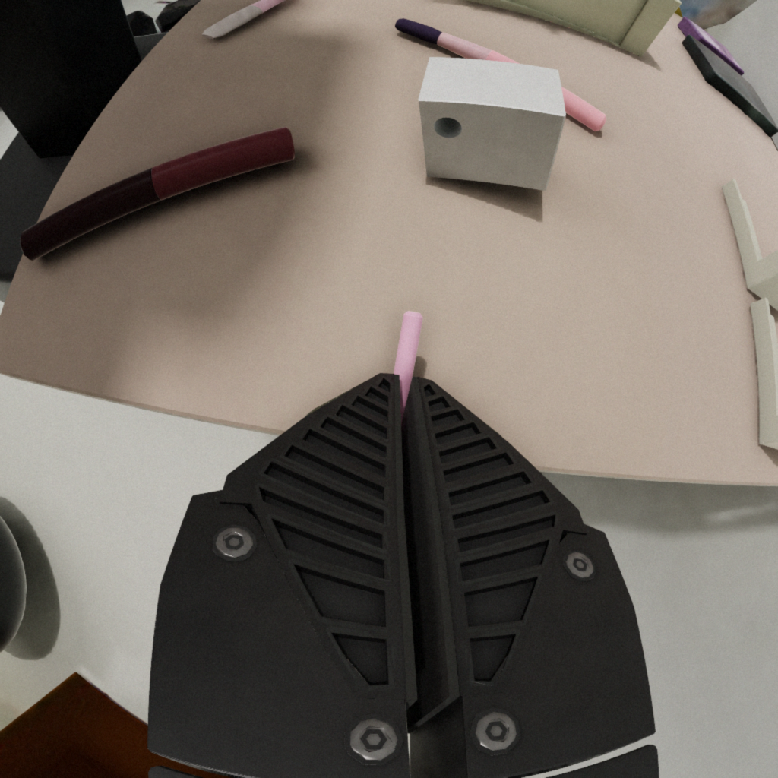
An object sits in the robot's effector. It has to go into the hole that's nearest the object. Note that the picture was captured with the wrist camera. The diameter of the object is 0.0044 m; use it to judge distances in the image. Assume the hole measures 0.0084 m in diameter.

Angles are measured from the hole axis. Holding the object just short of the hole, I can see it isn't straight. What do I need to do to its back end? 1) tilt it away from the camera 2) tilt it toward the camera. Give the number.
2

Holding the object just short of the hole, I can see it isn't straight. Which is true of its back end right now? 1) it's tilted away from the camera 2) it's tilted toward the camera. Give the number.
1
